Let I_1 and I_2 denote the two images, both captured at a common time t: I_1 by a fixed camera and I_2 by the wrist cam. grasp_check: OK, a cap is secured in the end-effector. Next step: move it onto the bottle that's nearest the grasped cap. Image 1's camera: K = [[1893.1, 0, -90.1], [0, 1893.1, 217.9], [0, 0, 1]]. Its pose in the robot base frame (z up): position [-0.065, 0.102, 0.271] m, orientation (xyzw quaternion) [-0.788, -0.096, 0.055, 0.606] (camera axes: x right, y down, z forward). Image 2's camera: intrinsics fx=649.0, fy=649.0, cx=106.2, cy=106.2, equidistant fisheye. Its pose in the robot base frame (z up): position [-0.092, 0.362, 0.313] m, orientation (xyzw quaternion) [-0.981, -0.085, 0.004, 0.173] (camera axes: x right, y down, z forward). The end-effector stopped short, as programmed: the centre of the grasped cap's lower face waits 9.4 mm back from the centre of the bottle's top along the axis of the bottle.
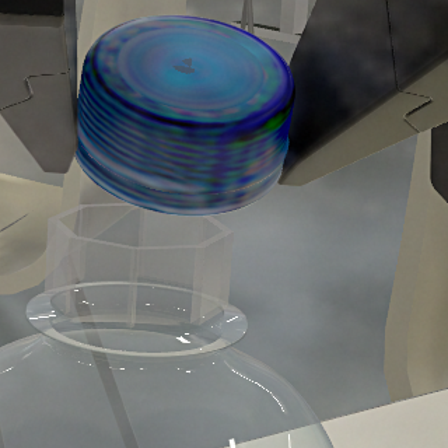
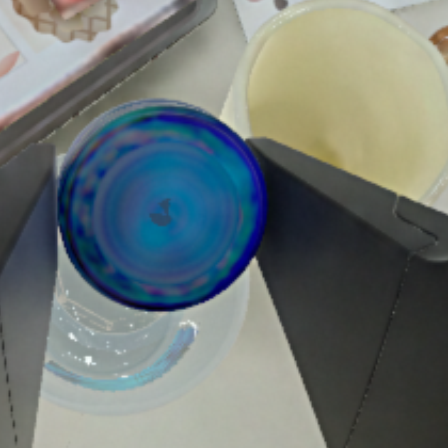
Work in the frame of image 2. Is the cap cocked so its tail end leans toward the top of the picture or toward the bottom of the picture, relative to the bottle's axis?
Down

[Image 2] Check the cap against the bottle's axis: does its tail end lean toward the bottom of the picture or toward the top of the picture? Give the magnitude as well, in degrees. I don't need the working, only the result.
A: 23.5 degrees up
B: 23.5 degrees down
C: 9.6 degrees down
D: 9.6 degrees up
B

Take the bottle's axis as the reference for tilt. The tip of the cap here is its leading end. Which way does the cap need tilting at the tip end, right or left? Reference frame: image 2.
Right

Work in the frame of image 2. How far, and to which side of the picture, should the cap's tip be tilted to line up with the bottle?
2.4° to the right

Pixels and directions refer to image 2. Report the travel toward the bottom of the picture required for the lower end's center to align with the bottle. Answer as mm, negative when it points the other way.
9

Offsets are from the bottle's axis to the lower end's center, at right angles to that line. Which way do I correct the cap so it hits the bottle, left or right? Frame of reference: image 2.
left

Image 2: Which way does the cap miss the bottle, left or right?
right

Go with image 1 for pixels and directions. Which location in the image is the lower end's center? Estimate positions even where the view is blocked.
x=176, y=152

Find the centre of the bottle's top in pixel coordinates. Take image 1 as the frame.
x=140, y=225

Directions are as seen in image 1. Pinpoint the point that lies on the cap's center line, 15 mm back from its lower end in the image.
x=189, y=71

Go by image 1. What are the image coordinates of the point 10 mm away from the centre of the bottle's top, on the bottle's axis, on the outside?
x=144, y=160

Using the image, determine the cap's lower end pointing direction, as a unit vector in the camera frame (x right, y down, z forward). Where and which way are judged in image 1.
[-0.05, 0.78, 0.62]

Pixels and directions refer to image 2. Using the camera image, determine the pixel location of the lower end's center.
x=153, y=194

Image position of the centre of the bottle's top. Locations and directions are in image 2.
x=118, y=253

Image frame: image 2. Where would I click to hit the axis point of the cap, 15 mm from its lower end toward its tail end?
x=166, y=214

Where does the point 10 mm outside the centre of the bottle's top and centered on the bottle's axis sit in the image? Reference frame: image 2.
x=120, y=246

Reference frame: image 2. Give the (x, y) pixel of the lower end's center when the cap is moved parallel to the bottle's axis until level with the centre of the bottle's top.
x=148, y=205

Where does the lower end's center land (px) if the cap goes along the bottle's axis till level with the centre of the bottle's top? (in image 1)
x=172, y=211

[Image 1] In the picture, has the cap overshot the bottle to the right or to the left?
It has overshot to the right.

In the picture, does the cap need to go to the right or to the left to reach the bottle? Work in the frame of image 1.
It needs to go to the left.
